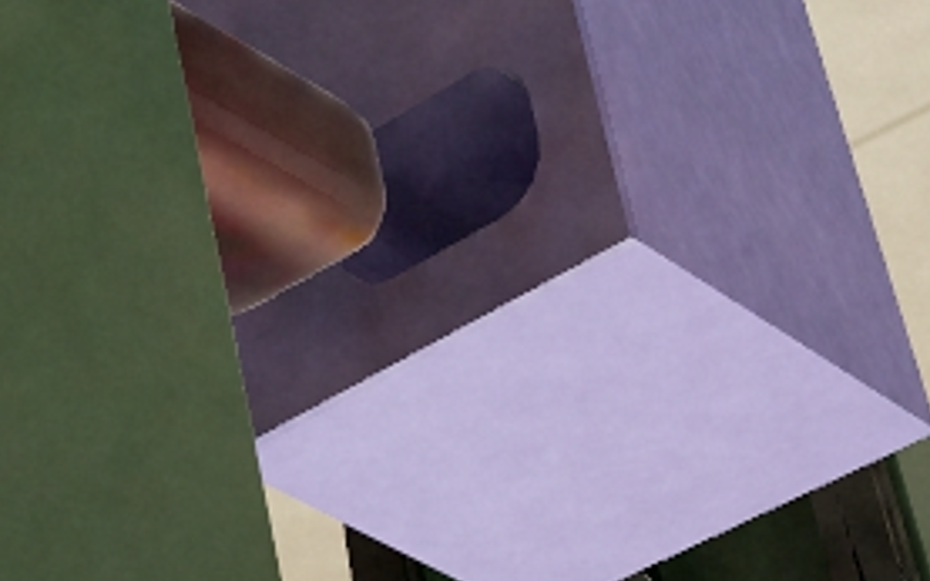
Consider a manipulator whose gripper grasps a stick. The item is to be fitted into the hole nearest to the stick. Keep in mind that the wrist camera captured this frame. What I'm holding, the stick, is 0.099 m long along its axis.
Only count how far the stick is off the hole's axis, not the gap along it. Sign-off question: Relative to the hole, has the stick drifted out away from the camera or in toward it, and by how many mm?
In toward the camera, 3.8 mm
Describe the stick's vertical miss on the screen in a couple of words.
Too far down
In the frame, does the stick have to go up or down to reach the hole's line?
It has to go up in the frame.
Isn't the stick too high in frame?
No
